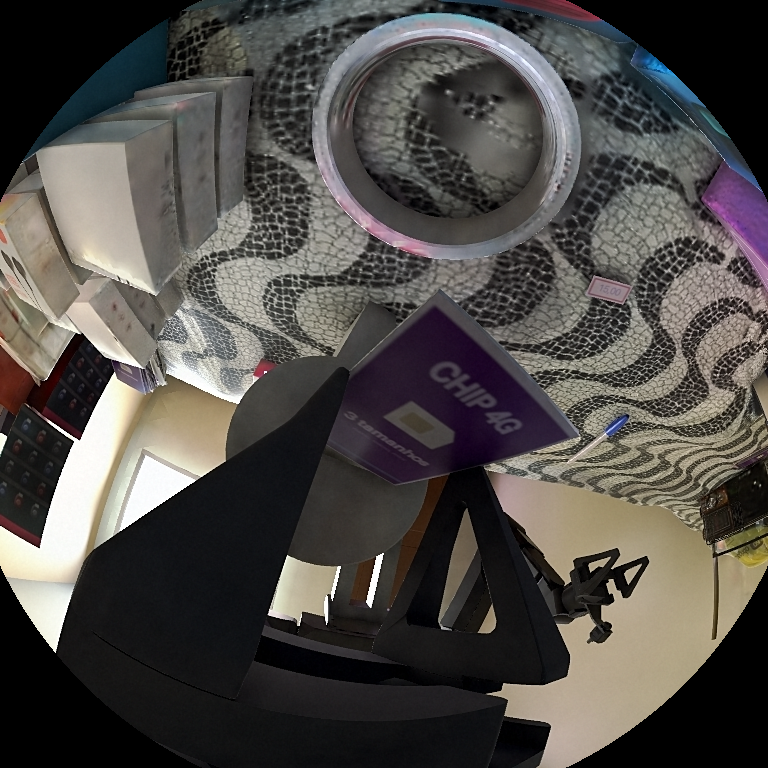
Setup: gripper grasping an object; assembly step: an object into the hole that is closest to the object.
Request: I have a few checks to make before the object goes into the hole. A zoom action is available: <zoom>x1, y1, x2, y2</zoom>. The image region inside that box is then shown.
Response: <zoom>200, 270, 640, 710</zoom>
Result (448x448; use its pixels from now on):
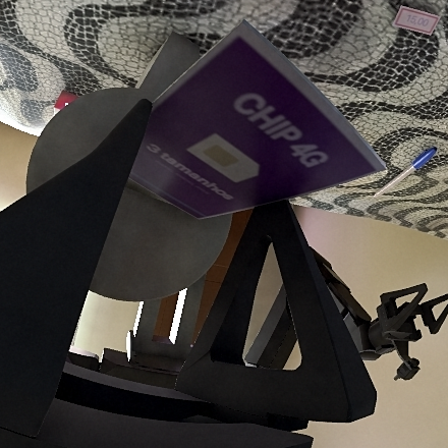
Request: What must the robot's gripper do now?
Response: Swing the object's rear end 3.8° closer to the camera, pivoting on its leading end. Turn it 9.5° counterclockwise, as seen from its rear end. Move the object 2 mm up in the image. Then push it straight in.
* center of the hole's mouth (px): (142, 188)
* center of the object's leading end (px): (150, 189)
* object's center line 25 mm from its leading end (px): (179, 177)
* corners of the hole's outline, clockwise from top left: (84, 160), (196, 203), (194, 212), (81, 169)
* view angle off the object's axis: 28.1°
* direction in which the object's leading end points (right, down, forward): [-0.54, 0.38, 0.75]
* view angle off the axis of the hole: 22.8°
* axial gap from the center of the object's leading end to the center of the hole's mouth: 8 mm
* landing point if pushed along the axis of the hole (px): (144, 192)
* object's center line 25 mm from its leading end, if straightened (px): (175, 178)
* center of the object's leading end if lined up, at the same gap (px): (148, 185)
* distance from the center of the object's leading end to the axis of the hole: 2 mm
